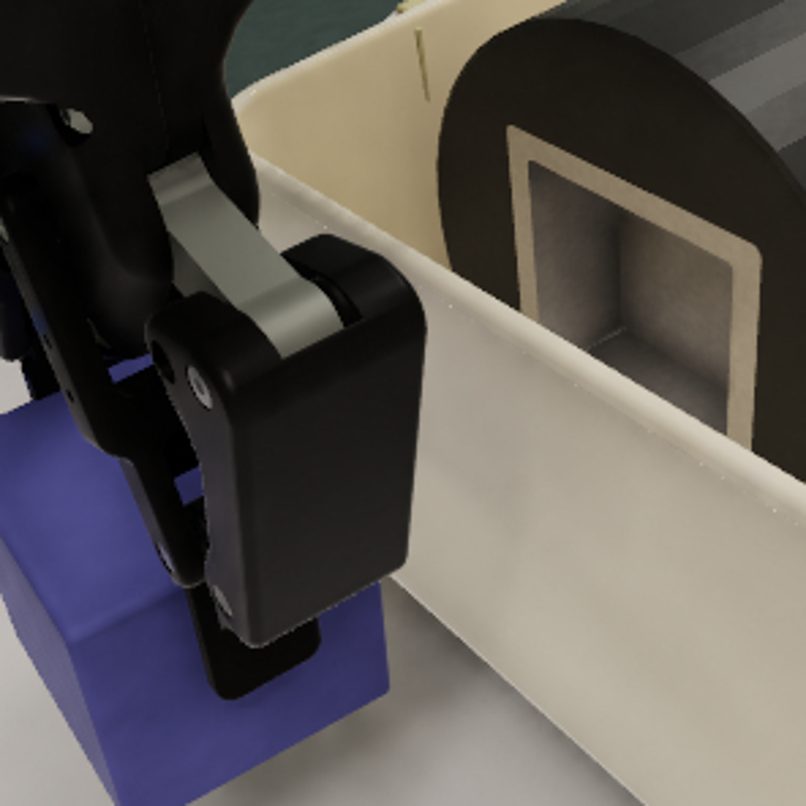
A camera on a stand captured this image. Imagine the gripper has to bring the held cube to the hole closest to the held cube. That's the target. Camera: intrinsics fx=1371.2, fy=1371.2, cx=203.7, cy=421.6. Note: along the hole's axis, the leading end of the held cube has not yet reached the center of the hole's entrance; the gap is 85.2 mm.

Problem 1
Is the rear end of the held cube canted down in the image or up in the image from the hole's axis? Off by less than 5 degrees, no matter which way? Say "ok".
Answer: ok

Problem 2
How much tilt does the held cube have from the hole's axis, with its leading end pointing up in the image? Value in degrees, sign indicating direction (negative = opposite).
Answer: -2

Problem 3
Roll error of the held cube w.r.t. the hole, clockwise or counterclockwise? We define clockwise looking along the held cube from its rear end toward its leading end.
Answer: Clockwise

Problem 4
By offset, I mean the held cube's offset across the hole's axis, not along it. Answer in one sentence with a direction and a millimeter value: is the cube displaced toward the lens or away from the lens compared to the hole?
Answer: It is displaced 2.5 mm toward the lens.

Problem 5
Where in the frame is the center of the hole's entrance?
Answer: [624, 324]

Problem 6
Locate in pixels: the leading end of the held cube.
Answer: [302, 503]

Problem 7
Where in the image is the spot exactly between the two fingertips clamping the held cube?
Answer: [185, 582]

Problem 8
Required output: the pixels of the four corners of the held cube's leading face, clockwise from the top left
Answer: [210, 315], [375, 483], [394, 693], [247, 518]

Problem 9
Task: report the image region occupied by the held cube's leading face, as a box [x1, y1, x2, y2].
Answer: [210, 315, 394, 693]

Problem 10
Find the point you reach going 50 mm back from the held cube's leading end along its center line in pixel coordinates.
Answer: [80, 615]

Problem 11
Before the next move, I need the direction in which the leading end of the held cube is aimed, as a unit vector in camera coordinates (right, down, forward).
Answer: [0.87, -0.41, 0.27]

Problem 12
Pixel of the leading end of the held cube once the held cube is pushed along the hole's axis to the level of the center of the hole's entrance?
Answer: [630, 322]

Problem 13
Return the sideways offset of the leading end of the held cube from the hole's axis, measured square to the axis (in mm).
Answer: 2.5 mm
